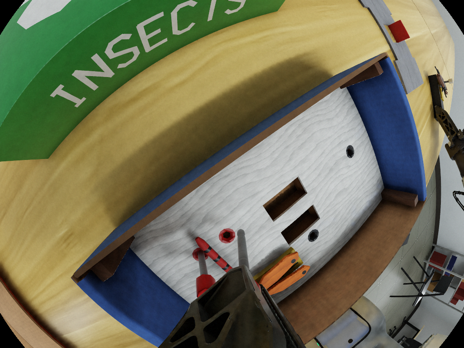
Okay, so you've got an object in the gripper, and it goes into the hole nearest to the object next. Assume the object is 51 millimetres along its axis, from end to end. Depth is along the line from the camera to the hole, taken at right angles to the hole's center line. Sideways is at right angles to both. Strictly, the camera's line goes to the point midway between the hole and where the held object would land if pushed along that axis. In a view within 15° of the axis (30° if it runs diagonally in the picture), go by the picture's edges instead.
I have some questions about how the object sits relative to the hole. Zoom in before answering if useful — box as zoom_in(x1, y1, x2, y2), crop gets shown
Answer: zoom_in(200, 180, 300, 280)
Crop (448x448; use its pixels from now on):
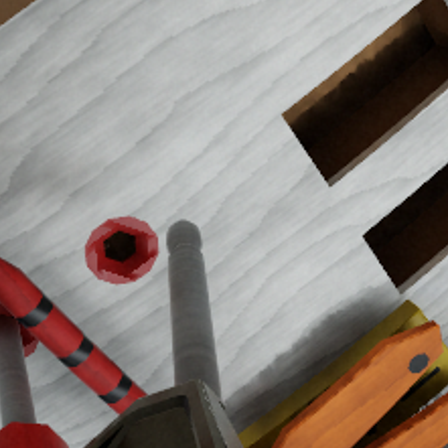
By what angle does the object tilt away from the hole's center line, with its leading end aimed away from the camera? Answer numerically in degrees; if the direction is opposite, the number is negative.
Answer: -1
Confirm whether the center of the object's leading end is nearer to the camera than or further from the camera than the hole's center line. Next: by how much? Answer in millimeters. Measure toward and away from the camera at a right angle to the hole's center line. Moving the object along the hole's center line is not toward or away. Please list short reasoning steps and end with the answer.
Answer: Leading end at (182,224), hole at (122,251)
Gap along the axis ≈ 13.2 mm
Pushed straight in, it lands at (156,186)
Its miss has a component of 39.3 px nearer to the camera
Scale that way ≈ 6.76 px/mm
Offset = 39.3 / 6.76 = 5.8 mm
Answer: Nearer, 5.8 mm
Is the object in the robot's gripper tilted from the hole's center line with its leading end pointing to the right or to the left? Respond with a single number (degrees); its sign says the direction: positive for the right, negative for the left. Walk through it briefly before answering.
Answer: Leading end at (182,224)
20 mm back along its center line: (192,327)
If it were straight, that would be at (237,300)
The difference has a component of 52.2 px to the left
At about 10.45 px/mm, that's 52.2 / 10.45 = 5.0 mm
Its tail end leans asin(5.0 / 20) = 14° that way, so its leading end points to the right
Answer: 14
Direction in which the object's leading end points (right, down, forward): [-0.01, -0.23, 0.97]
